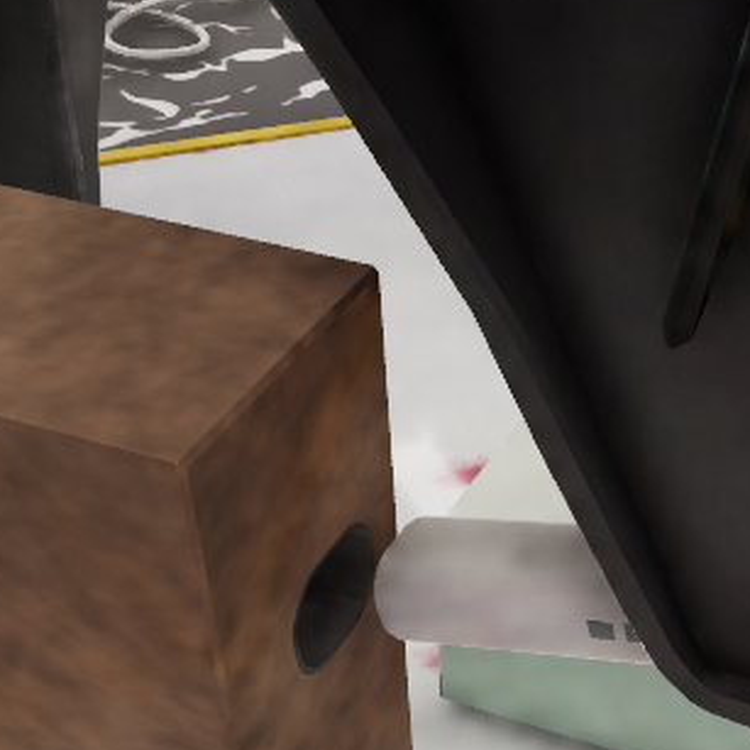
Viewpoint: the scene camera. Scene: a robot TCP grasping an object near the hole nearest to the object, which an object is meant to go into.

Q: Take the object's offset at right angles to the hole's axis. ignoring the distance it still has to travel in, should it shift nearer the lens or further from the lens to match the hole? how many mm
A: nearer the lens, 8.8 mm
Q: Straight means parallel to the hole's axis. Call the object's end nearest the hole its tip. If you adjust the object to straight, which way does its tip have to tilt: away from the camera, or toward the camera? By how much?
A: Toward the camera, 10.0 degrees
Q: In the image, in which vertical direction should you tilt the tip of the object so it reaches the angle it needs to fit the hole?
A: Up
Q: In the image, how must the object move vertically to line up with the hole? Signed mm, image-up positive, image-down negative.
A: -3.8 mm
